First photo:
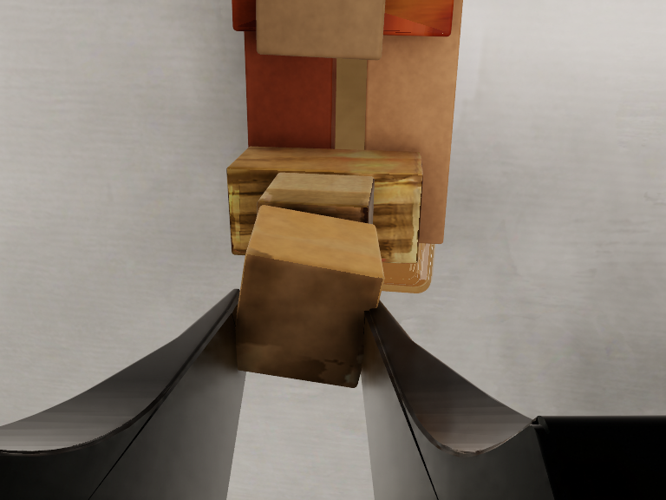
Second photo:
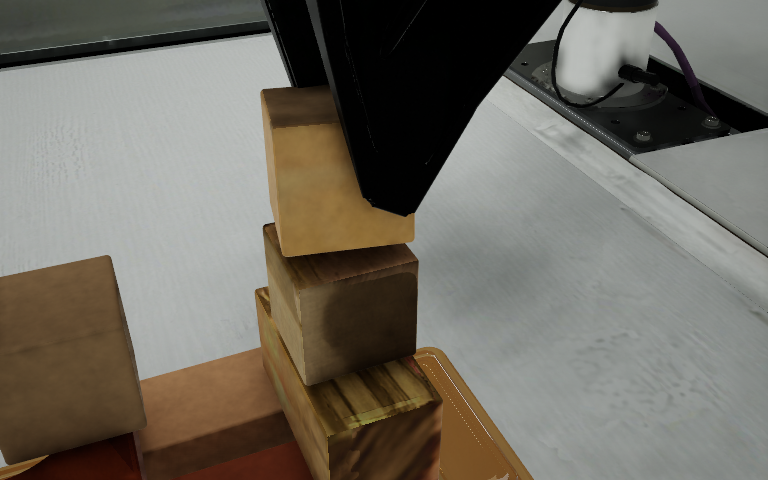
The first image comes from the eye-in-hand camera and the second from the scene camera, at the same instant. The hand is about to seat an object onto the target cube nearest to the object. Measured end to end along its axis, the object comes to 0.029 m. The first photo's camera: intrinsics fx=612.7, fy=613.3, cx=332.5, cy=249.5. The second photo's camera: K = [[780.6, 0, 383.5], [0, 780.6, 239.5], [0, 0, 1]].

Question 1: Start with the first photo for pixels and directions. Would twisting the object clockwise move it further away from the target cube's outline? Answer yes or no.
Yes
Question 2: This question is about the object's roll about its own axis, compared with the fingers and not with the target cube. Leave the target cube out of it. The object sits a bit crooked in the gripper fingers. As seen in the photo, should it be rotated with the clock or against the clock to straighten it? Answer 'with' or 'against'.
against
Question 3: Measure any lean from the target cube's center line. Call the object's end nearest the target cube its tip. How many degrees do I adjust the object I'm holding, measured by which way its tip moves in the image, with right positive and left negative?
6.8°
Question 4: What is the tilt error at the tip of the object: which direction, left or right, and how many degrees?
Left, 6.8°
